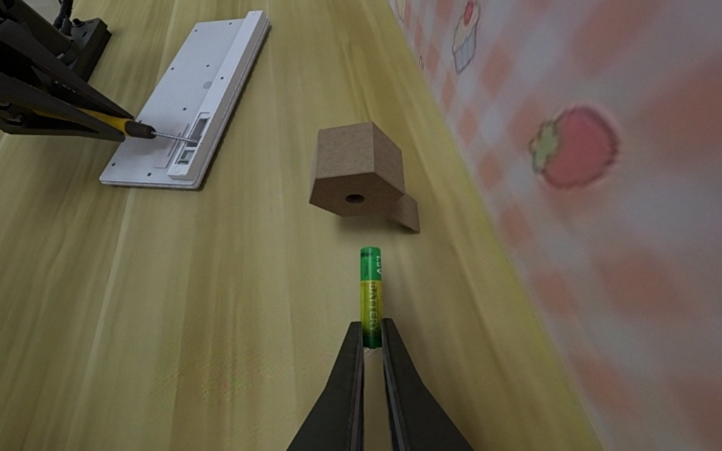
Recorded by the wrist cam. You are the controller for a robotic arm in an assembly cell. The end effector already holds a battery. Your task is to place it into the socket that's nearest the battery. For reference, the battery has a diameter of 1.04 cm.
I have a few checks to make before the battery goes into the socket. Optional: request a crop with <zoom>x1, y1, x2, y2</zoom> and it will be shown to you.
<zoom>290, 150, 490, 350</zoom>
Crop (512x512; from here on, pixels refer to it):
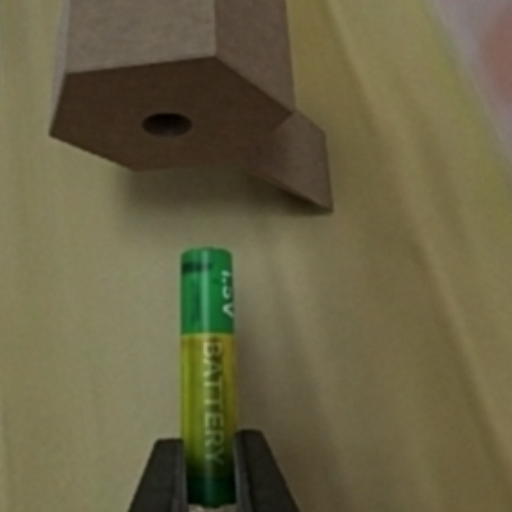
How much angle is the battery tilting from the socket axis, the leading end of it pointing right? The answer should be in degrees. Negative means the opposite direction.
0
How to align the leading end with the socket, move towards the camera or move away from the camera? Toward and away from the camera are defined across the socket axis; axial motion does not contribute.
Away
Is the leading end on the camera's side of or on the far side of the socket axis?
Camera's side
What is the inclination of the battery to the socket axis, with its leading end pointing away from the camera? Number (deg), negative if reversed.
-1
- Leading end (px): (206, 253)
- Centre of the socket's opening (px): (167, 125)
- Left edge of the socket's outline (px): (141, 125)
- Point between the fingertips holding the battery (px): (209, 455)
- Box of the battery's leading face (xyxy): [180, 246, 232, 258]
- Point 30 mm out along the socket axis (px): (166, 257)
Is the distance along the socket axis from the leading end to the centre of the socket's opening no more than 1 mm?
No
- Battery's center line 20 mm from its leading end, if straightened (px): (208, 357)
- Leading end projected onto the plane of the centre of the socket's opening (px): (202, 120)
